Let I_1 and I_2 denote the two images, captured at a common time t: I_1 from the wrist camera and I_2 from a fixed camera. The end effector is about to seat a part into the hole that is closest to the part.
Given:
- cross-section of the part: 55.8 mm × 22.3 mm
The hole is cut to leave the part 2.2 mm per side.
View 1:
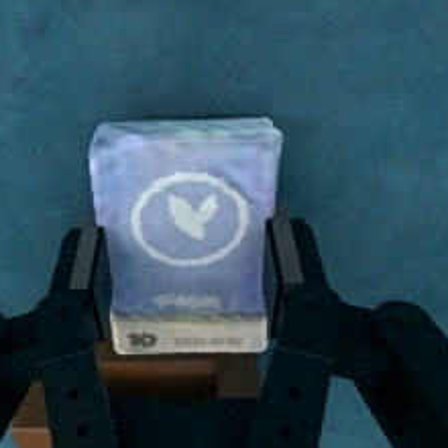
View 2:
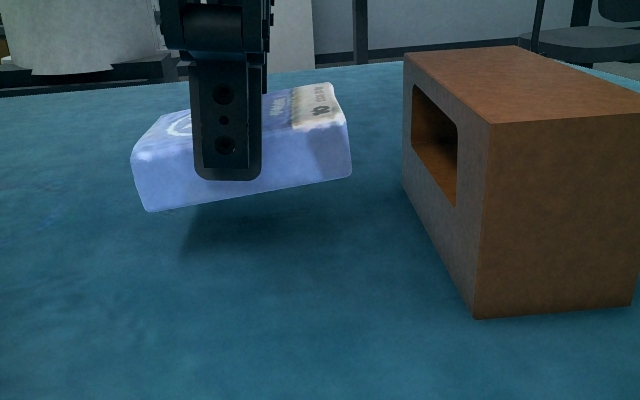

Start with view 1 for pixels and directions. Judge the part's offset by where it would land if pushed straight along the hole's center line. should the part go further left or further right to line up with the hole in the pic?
further left
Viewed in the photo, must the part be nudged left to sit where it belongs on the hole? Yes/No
Yes
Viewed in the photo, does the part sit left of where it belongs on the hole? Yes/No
No
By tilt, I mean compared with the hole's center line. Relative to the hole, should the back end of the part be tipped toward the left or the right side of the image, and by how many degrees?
Toward the left side, 2 degrees
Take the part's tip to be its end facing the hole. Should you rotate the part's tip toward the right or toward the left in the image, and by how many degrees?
Toward the right, 2°
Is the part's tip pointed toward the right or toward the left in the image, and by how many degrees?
Toward the left, 2°
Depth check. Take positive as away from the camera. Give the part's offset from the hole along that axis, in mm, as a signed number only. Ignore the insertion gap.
-4.0
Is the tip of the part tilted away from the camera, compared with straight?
No
